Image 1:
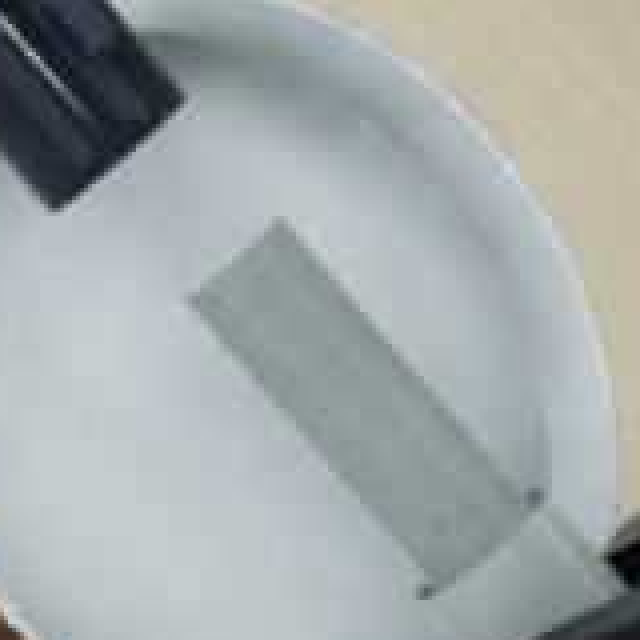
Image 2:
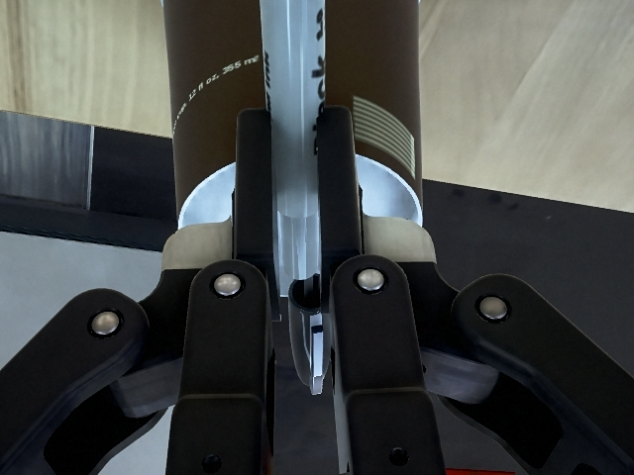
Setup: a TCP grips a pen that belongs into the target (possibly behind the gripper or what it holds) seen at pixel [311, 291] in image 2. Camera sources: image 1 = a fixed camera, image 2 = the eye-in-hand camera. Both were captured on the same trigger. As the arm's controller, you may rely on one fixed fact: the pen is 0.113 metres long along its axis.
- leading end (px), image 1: (229, 256)
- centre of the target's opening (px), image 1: (120, 158)
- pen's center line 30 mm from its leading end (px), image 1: (511, 580)
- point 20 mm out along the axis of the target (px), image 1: (311, 380)
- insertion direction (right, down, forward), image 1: [-0.65, -0.75, -0.12]
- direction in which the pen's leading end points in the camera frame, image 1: [-0.66, -0.75, -0.12]
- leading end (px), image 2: (300, 265)
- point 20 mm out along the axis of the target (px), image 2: (311, 246)
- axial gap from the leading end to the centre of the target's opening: 10.1 mm
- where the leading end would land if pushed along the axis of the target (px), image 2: (300, 287)
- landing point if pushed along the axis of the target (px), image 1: (134, 145)
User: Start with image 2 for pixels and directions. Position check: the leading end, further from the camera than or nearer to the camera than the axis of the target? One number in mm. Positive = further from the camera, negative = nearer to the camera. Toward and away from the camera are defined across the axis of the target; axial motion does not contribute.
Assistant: 1.4
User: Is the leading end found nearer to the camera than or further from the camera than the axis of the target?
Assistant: further
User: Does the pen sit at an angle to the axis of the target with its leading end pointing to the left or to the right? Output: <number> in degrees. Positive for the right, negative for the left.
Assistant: 0.3
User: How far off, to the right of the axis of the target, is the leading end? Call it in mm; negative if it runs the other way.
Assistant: -2.9
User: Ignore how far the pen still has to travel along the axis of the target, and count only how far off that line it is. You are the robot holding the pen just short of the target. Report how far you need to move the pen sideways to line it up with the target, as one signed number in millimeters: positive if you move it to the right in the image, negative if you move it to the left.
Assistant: +2.9 mm
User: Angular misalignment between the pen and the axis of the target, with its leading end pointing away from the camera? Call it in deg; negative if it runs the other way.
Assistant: 0.3
